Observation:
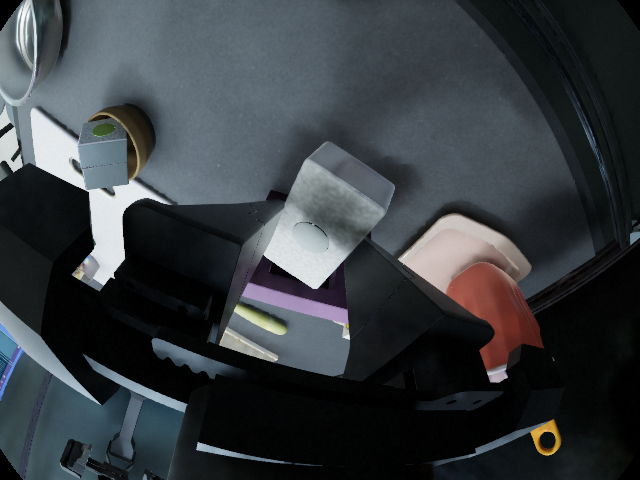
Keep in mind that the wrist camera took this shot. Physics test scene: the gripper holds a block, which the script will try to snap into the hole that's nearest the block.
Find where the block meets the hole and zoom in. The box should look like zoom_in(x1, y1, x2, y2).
zoom_in(170, 70, 440, 340)
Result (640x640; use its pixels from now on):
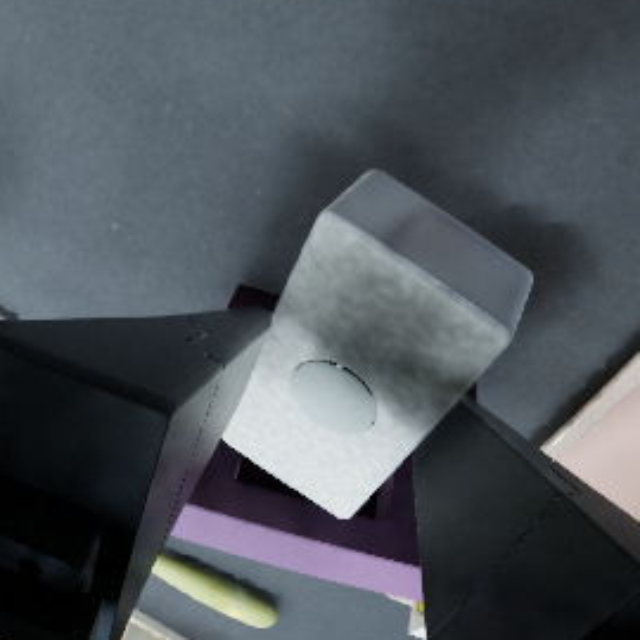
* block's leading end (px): (300, 451)
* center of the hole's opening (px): (320, 462)
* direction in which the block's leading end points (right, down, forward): [-0.39, 0.55, 0.74]
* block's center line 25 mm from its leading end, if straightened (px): (326, 384)
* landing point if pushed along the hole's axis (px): (291, 478)
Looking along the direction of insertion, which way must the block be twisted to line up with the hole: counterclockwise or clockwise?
counterclockwise
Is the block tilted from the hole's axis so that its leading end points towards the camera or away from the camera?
away
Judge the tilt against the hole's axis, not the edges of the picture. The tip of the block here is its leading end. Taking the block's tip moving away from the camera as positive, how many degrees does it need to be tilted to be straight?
-3°
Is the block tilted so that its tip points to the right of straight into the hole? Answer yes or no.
no
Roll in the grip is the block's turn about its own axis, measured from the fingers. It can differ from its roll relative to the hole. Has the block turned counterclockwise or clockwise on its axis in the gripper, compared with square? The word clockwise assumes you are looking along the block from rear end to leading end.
clockwise
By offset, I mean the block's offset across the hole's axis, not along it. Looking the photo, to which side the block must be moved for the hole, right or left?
Right
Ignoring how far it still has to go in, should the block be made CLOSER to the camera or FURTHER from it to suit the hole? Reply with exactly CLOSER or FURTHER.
FURTHER
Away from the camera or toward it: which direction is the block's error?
Toward the camera.
